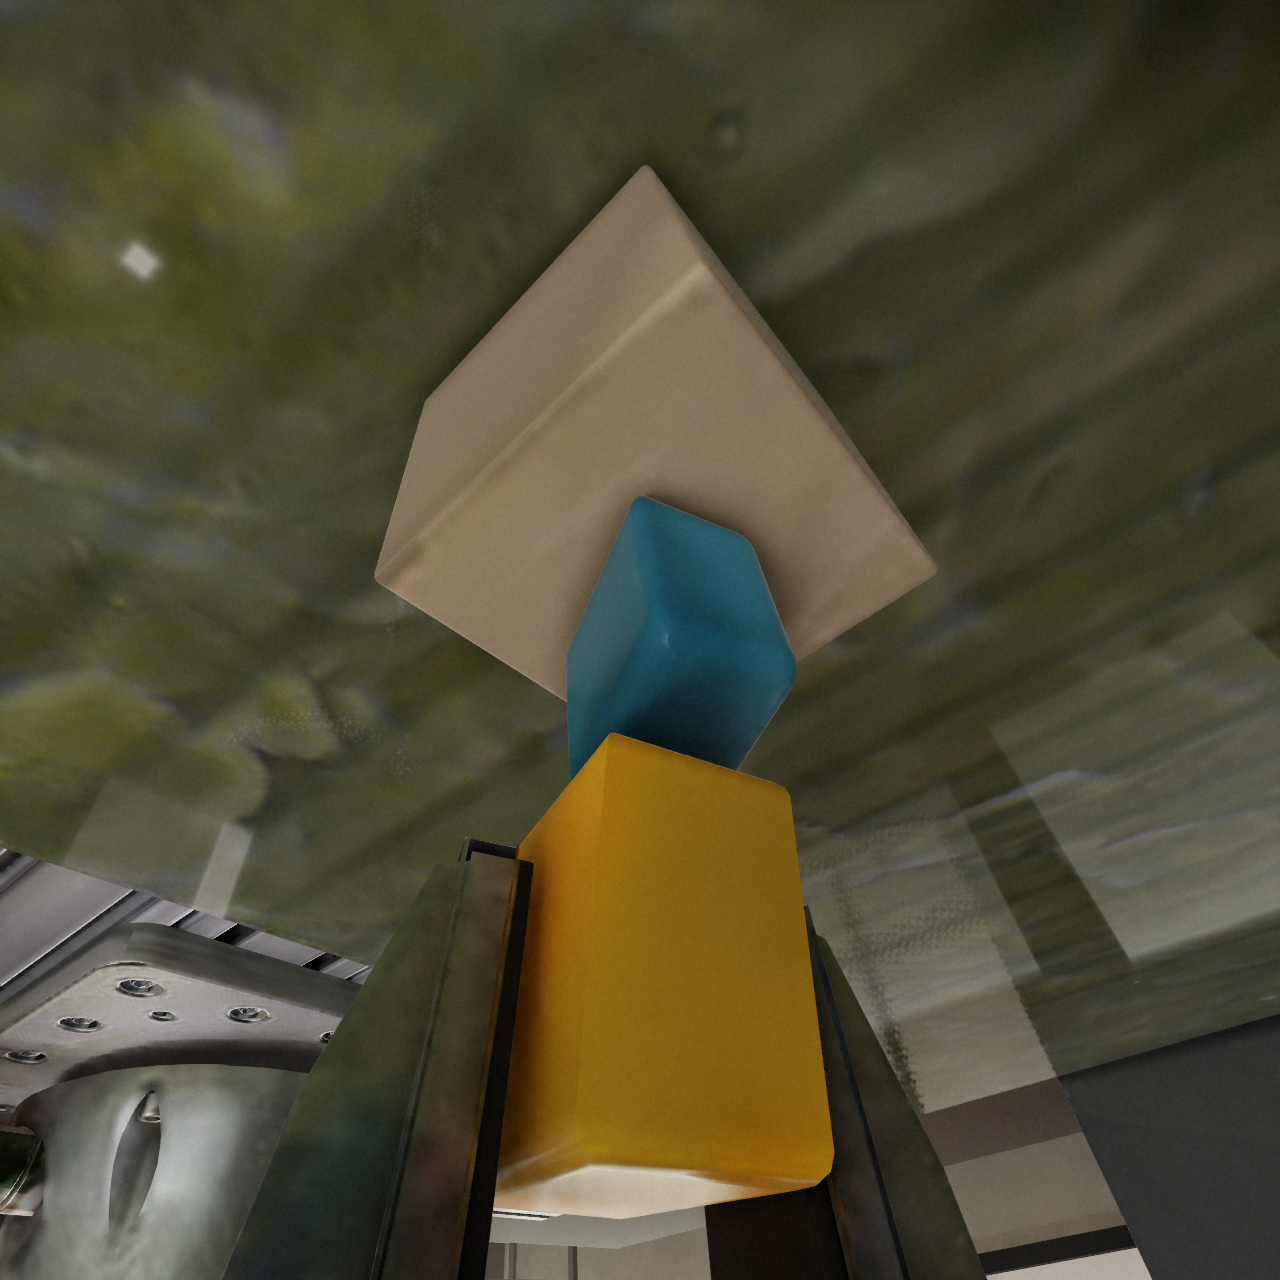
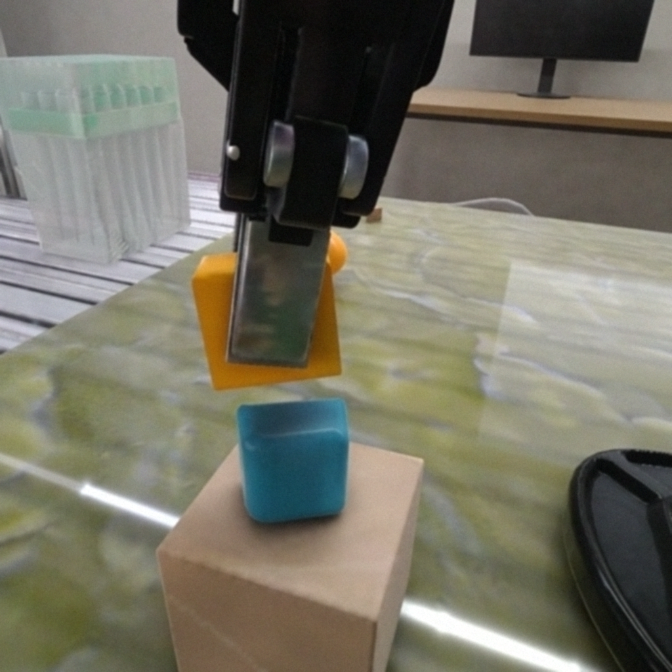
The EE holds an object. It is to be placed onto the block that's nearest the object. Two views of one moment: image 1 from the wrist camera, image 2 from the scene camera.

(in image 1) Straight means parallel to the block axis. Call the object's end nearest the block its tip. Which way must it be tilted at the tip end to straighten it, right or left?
left

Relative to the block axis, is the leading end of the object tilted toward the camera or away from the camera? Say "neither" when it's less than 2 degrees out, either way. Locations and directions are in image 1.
Toward

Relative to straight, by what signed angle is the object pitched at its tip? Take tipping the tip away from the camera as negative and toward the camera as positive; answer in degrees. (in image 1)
+3°
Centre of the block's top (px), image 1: [687, 740]
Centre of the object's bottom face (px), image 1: [625, 827]
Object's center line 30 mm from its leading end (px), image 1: [604, 1174]
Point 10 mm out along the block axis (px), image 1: [701, 811]
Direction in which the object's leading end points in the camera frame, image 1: [0.04, -0.72, 0.69]
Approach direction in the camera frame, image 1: [-0.10, -0.67, 0.73]
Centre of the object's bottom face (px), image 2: [279, 369]
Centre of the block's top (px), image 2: [294, 418]
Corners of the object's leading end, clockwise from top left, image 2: [222, 361], [336, 346], [343, 378], [214, 394]
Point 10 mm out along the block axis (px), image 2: [294, 387]
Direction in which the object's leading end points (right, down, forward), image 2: [0.10, 0.91, 0.40]
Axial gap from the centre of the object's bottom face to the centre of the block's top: 10.9 mm
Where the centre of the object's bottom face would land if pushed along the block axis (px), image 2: [280, 402]
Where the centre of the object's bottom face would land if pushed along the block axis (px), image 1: [617, 747]
